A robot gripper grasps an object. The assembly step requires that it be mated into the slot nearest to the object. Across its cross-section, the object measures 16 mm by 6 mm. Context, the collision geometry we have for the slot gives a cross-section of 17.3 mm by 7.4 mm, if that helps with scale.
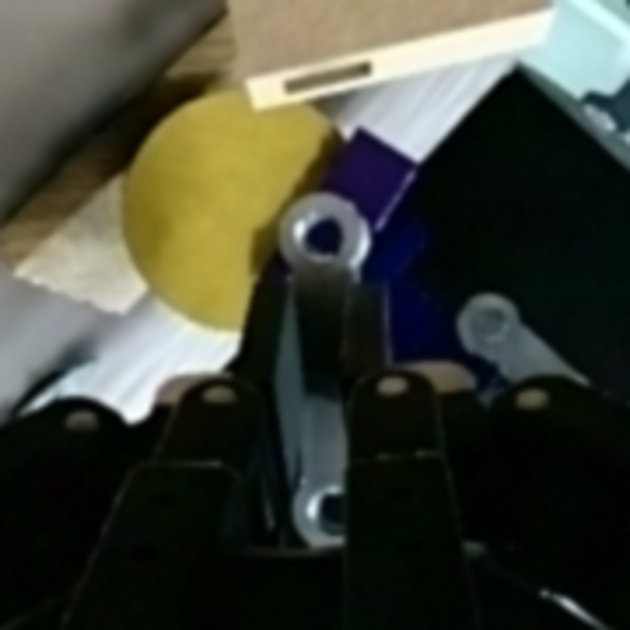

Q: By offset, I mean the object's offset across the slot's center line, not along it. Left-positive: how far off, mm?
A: 6.5 mm

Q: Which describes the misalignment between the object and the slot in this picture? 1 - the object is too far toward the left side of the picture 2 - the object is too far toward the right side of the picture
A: 1

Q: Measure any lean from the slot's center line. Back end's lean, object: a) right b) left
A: b

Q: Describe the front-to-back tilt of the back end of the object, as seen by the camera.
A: Leaning away from the camera

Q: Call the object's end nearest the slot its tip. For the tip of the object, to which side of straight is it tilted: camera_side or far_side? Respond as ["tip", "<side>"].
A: ["tip", "camera_side"]

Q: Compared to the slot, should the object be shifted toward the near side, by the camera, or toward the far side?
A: Toward the near side, 6.1 mm.

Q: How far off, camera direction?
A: 6.1 mm too far from the camera.
